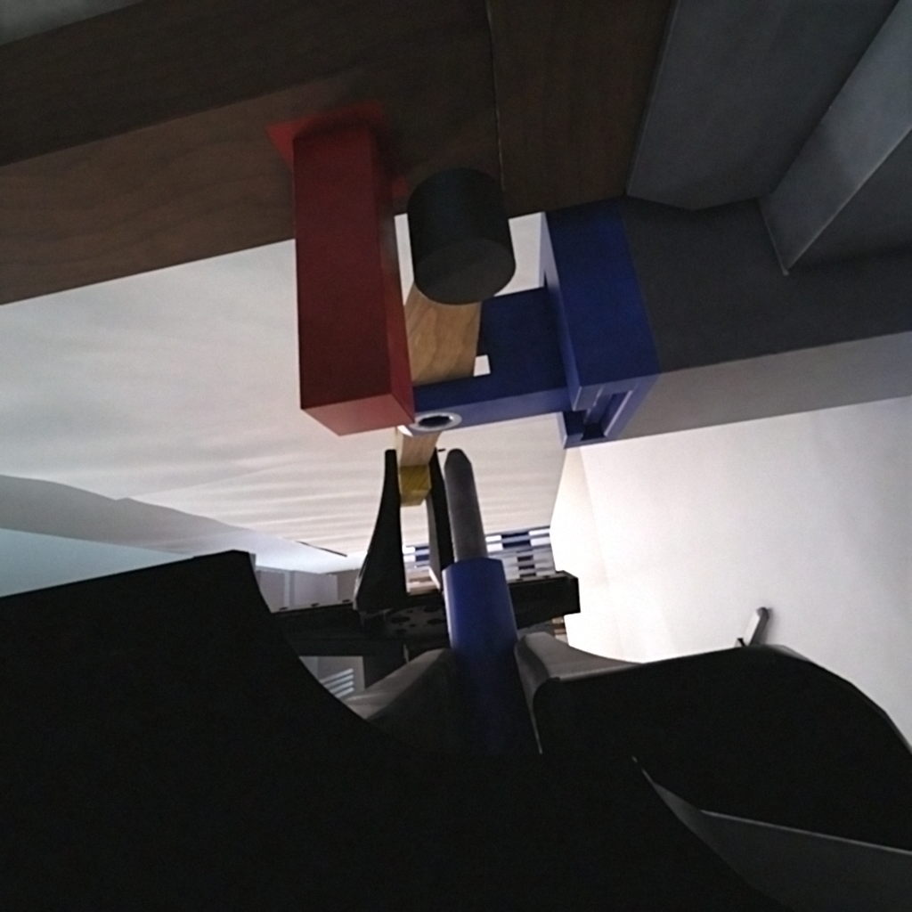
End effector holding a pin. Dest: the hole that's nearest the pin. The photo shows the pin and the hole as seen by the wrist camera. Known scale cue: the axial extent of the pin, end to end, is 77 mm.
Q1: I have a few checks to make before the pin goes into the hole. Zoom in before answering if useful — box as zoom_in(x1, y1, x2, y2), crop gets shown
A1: zoom_in(350, 350, 550, 550)
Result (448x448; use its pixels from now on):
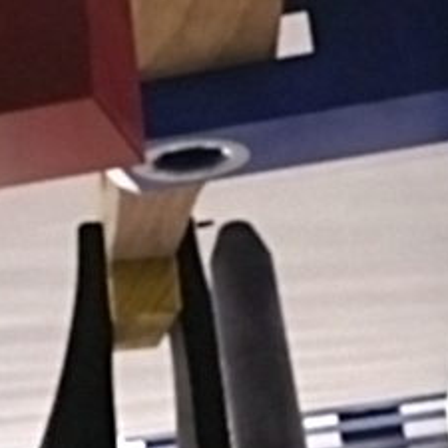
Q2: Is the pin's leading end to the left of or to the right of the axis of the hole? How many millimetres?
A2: Right, 4.5 mm
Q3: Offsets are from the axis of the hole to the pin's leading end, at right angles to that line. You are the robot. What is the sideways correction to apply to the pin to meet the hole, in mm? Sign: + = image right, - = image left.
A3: -4.5 mm
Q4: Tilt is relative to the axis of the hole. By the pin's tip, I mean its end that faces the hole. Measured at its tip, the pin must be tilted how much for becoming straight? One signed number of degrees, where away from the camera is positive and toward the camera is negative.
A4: -21°
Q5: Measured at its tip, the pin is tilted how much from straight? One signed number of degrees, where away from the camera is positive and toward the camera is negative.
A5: +21°
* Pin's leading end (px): [235, 228]
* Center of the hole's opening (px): [190, 160]
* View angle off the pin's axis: 54°
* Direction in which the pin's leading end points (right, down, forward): [-0.13, -0.81, 0.58]
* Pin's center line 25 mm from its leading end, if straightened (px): [263, 430]
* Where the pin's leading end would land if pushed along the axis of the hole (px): [225, 154]
